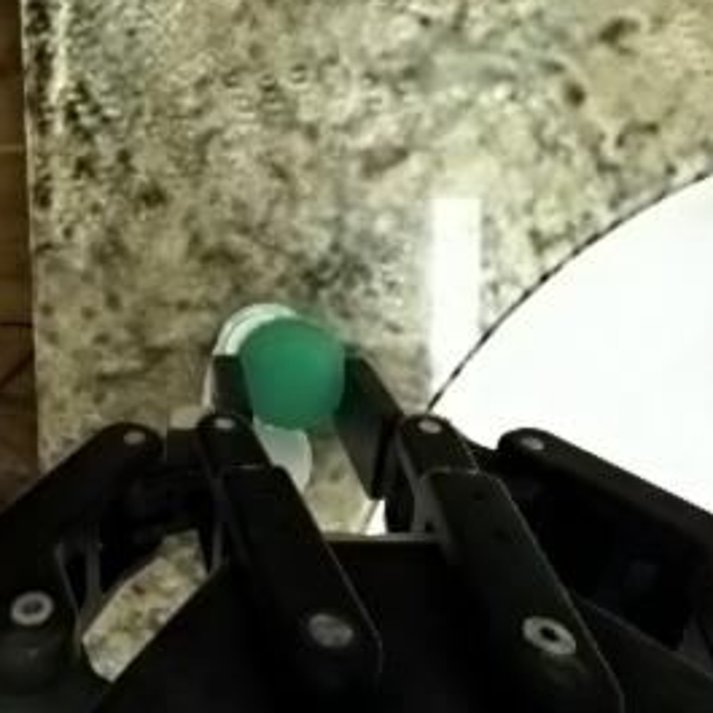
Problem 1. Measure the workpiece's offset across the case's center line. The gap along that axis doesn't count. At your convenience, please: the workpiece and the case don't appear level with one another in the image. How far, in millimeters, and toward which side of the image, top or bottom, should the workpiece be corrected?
Toward the top, 3.4 mm
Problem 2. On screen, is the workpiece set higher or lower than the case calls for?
lower
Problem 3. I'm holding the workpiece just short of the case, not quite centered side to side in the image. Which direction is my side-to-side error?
Rightward.
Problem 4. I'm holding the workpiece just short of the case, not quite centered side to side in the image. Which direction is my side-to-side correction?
Leftward.
